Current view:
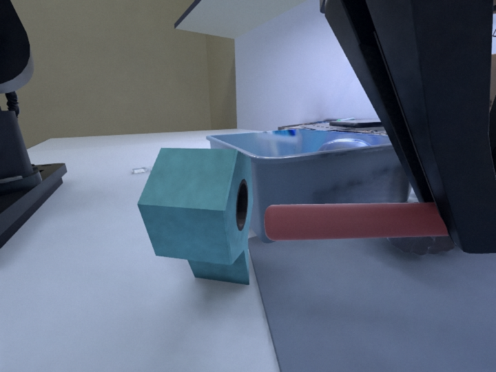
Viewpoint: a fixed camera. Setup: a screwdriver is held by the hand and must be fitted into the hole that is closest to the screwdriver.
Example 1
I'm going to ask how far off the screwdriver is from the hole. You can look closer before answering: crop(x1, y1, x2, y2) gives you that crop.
crop(180, 140, 340, 300)
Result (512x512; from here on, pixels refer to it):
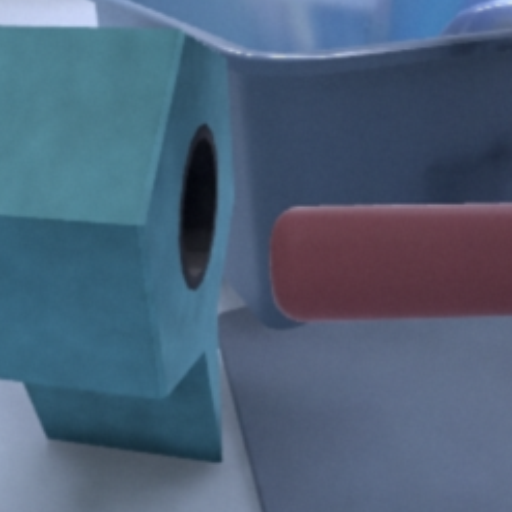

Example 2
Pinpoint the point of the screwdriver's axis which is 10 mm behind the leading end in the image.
(371, 263)

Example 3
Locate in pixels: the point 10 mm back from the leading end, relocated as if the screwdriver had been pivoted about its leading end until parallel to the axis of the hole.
(371, 272)

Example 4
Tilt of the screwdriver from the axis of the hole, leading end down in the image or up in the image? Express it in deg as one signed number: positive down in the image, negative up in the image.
6

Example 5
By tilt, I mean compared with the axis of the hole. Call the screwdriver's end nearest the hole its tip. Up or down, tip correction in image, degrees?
Up 6°

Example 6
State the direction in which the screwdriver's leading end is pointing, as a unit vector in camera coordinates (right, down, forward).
[-0.98, 0.05, 0.19]

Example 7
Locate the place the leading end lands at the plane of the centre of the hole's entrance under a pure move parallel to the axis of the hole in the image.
(185, 257)

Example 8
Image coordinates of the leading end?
(273, 264)

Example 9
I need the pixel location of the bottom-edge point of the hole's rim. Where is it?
(195, 277)

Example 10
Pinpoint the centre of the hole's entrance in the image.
(200, 206)

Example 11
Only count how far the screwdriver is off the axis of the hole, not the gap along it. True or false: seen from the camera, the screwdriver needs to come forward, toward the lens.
False

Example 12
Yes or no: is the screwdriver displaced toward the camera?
Yes

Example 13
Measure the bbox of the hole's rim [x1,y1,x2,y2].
[183, 137, 215, 276]

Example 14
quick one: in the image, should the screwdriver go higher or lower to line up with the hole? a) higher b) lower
a

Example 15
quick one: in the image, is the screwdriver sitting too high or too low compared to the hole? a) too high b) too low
b

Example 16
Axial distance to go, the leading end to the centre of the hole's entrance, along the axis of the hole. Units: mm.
9.3 mm
